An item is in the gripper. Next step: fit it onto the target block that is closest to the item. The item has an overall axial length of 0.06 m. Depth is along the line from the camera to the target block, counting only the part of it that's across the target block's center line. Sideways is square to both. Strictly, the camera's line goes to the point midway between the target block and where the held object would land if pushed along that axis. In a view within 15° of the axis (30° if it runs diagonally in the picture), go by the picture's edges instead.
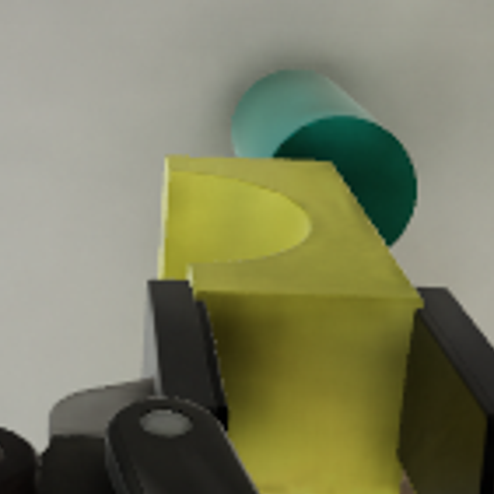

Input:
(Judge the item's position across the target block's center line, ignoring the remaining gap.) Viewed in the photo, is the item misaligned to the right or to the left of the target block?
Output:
Left
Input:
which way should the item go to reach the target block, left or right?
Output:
right
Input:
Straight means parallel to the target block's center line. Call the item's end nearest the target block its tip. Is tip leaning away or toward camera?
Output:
toward
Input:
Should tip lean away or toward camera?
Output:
away
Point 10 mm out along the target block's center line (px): [350, 207]
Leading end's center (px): [242, 235]
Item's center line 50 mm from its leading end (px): [287, 363]
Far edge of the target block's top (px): [377, 259]
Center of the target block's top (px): [339, 193]
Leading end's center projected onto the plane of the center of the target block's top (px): [240, 230]
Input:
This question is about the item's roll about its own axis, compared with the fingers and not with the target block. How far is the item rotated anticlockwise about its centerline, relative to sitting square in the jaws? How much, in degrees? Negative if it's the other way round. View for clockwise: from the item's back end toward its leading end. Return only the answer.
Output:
0
